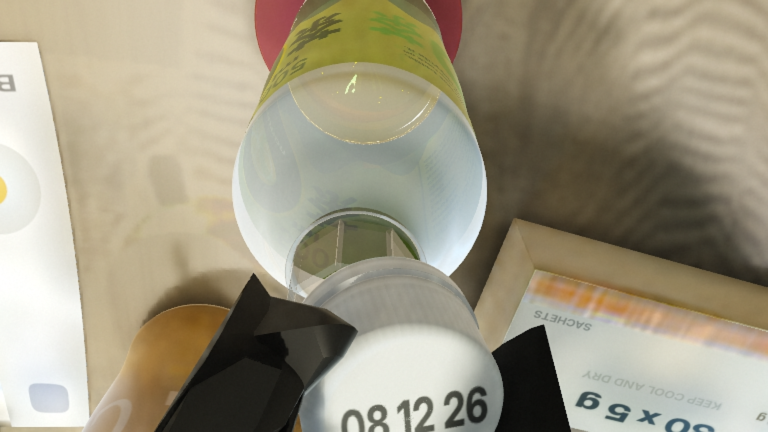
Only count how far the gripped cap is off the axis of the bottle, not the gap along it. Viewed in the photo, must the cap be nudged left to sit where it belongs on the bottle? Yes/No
Yes

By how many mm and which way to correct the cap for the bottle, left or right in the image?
5.0 mm left

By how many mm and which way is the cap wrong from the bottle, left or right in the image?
5.0 mm right

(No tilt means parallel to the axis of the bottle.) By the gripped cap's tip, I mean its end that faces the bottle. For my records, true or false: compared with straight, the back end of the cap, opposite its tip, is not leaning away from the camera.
True

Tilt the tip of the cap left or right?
Right

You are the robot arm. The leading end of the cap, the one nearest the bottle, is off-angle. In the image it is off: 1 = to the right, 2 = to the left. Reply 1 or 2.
2

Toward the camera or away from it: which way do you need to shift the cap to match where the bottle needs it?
Away
